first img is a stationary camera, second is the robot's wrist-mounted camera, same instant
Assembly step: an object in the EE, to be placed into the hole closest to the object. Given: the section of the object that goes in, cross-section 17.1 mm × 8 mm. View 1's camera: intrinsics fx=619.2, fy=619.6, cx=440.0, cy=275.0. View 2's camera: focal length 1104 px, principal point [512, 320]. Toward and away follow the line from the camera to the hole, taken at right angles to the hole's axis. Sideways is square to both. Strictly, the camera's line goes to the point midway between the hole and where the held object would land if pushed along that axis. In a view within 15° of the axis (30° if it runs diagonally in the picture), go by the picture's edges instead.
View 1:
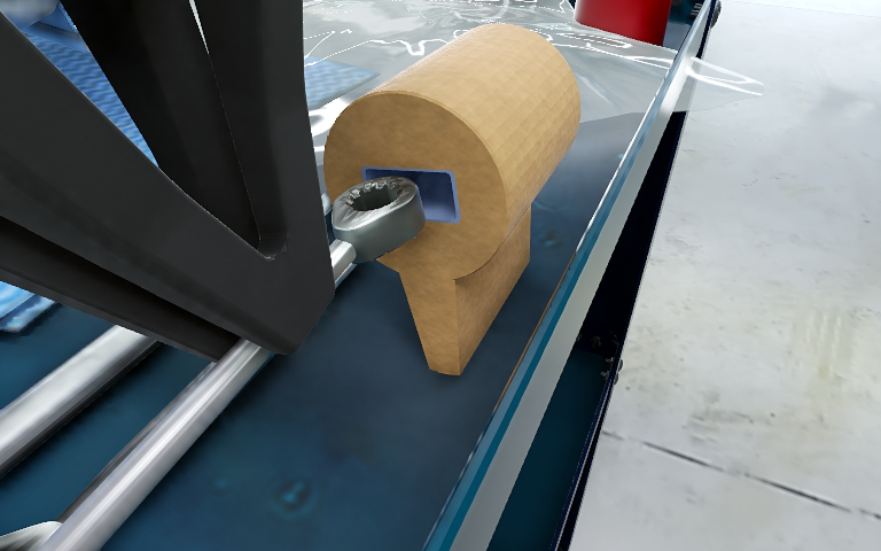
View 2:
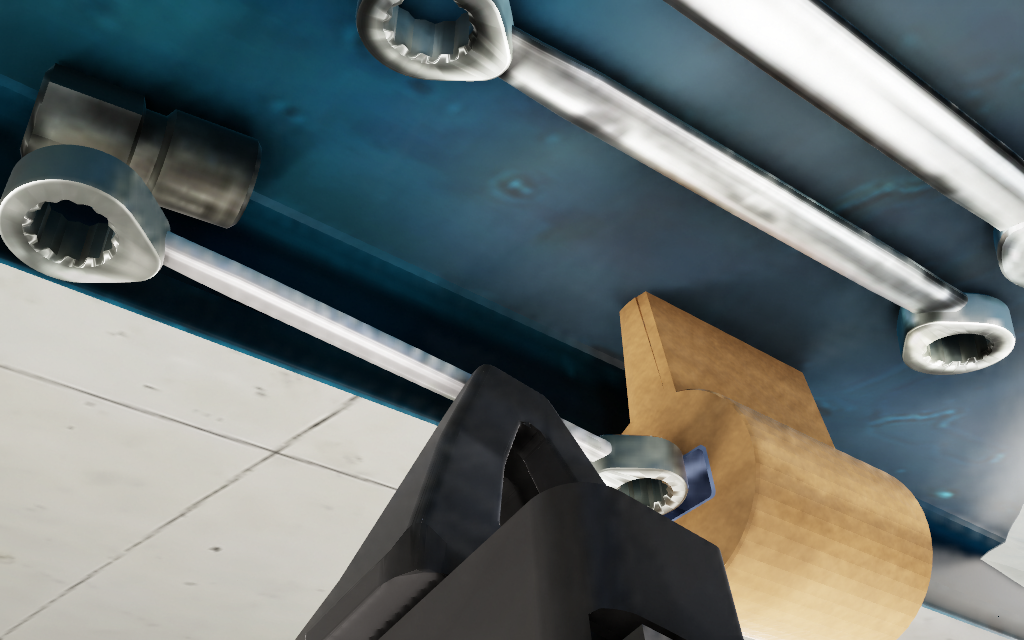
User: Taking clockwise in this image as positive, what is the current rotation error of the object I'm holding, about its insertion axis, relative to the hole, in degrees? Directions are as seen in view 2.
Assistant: -1.9°
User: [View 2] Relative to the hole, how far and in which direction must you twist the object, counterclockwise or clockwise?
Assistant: Twist it 1.9° clockwise.
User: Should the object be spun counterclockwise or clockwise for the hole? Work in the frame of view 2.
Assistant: Clockwise
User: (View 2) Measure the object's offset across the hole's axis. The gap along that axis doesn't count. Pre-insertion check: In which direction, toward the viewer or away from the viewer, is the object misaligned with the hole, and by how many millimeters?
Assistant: Toward the viewer, 2 mm
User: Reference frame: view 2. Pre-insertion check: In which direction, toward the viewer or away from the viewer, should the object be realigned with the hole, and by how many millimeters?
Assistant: Away from the viewer, 2 mm
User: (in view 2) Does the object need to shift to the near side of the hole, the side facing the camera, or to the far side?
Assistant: far
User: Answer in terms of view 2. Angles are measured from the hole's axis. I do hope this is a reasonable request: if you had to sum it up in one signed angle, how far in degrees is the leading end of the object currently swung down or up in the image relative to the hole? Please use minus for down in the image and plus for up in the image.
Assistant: -2.7°
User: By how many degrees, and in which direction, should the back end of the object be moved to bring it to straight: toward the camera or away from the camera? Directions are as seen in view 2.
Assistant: 3.1°, toward the camera
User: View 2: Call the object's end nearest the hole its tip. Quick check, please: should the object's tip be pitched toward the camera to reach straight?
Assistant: No
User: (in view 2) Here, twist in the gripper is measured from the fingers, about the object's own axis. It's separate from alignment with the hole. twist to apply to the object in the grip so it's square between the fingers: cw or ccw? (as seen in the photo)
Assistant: ccw
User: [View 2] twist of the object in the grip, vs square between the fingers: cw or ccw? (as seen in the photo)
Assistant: cw
